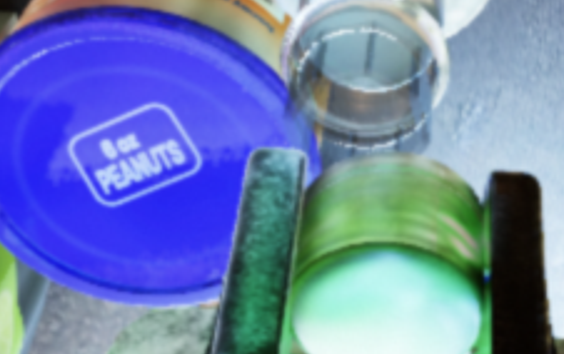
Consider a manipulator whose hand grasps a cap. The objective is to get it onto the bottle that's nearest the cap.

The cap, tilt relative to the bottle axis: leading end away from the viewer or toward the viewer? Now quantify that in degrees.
Toward, 4°
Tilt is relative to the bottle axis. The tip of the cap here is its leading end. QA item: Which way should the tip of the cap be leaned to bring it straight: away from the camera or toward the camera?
The tip should be leaned 4° away from the camera.
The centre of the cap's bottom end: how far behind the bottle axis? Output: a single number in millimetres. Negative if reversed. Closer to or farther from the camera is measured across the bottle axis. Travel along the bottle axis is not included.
+9
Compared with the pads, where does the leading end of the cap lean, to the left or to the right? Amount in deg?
0°
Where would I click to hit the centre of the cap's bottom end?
[391, 222]
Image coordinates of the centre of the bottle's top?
[357, 131]
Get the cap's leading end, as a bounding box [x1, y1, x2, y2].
[297, 149, 485, 288]
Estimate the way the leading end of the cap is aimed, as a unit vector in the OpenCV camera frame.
[-0.01, -0.60, 0.80]
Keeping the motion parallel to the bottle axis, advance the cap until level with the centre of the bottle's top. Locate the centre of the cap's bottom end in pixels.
[393, 187]
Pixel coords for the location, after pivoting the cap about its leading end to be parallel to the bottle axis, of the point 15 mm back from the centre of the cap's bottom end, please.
[386, 295]
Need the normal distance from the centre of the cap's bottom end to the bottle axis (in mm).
11 mm
